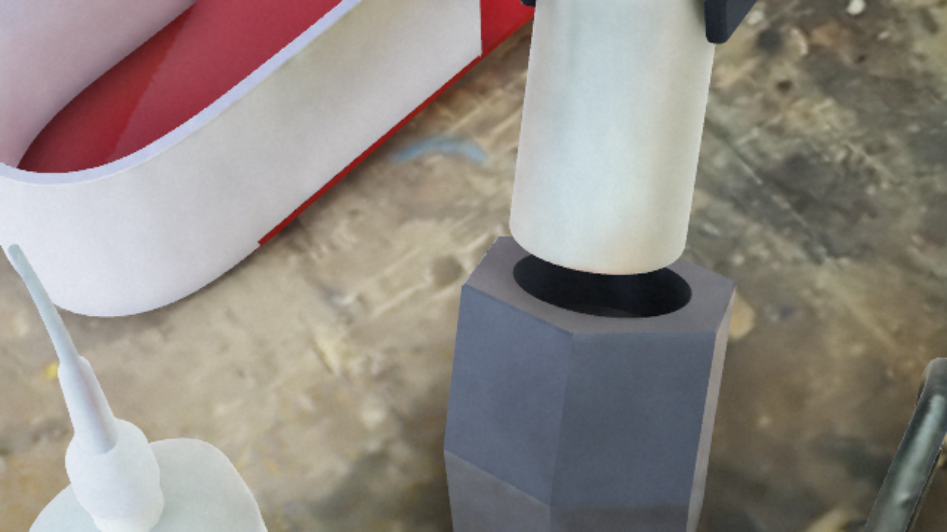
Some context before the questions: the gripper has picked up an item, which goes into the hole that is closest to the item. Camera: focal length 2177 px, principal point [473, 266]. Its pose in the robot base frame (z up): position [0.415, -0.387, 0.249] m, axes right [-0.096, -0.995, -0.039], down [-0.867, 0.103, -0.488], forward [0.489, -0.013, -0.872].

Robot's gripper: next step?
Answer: Shift the item 2 mm right and 1 mm closer to the camera. Then slide it straight in.
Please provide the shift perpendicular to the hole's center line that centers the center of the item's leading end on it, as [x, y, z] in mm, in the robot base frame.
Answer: [-1.1, -2.0, 0.3]
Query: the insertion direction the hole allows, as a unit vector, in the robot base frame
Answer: [-0.61, 0.20, -0.77]
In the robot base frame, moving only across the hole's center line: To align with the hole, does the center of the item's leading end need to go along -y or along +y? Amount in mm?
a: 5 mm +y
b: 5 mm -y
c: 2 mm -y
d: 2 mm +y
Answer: c
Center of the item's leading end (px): [595, 243]
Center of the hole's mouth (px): [602, 282]
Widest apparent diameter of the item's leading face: 174 px
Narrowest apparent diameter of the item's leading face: 63 px
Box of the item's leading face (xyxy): [509, 210, 681, 278]
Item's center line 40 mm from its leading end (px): [623, 38]
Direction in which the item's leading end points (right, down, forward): [-0.10, 0.92, 0.38]
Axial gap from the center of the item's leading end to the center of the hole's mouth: 7 mm
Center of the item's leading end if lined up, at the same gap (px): [607, 246]
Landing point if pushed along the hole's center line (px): [590, 279]
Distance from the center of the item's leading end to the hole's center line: 2 mm
